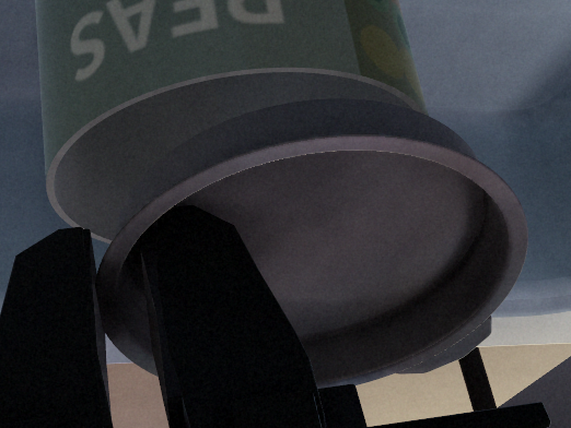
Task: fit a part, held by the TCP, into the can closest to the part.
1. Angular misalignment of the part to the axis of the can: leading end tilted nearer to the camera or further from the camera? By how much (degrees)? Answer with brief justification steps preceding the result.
If it were straight, the part would be seen about 66° from end-on
It's seen about 53° from end-on
Its rear end leans 66 - 53 = 13° nearer to the camera, so its leading end points further from the camera
Answer: Further, 13 degrees
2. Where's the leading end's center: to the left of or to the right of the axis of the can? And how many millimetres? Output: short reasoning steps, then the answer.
Leading end at [303, 230], can at [242, 173]
Gap along the axis ≈ 11.6 mm
Pushed straight in, it lands at [291, 166]
Its miss has a component of 50.4 px to the right
Scale that way ≈ 6.13 px/mm
Offset = 50.4 / 6.13 = 8.2 mm
Answer: Right, 8.2 mm
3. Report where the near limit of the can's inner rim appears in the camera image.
[221, 76]
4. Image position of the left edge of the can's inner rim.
[57, 204]
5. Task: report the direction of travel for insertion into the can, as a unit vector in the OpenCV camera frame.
[-0.15, -0.86, 0.49]
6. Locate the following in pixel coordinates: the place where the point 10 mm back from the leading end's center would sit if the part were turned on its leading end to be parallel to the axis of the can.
[314, 289]
